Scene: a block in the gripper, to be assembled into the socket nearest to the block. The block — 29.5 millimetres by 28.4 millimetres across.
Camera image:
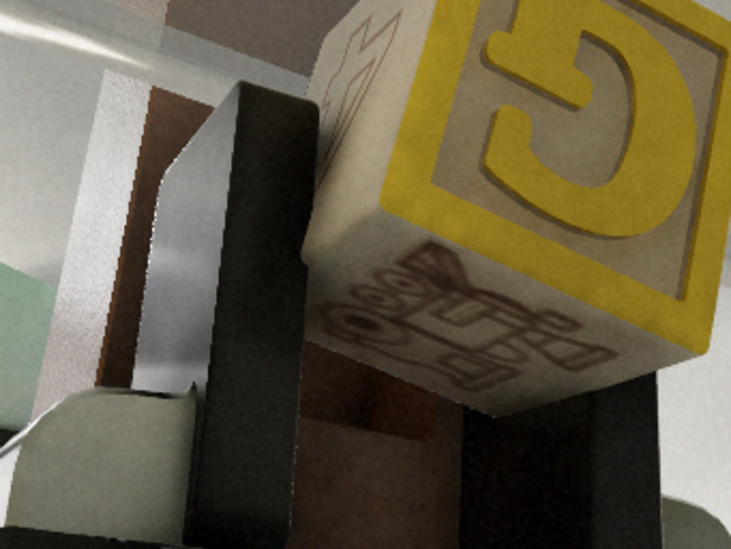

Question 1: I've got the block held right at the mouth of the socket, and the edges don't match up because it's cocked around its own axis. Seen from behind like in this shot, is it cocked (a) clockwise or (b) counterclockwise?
a
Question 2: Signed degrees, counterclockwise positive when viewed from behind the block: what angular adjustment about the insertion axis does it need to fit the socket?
+9
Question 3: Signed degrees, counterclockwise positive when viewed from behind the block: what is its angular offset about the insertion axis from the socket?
-9
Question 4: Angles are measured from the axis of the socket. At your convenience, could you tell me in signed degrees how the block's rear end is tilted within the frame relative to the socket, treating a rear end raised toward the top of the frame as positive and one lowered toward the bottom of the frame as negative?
-4°
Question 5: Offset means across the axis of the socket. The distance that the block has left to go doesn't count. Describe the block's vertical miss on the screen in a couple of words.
Too far down
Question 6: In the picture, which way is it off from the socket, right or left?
right
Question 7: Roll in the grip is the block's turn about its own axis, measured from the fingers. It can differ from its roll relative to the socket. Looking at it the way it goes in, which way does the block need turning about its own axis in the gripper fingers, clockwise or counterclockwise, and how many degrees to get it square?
11° counterclockwise
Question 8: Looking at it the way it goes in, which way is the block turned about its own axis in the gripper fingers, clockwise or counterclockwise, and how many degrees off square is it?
11° clockwise
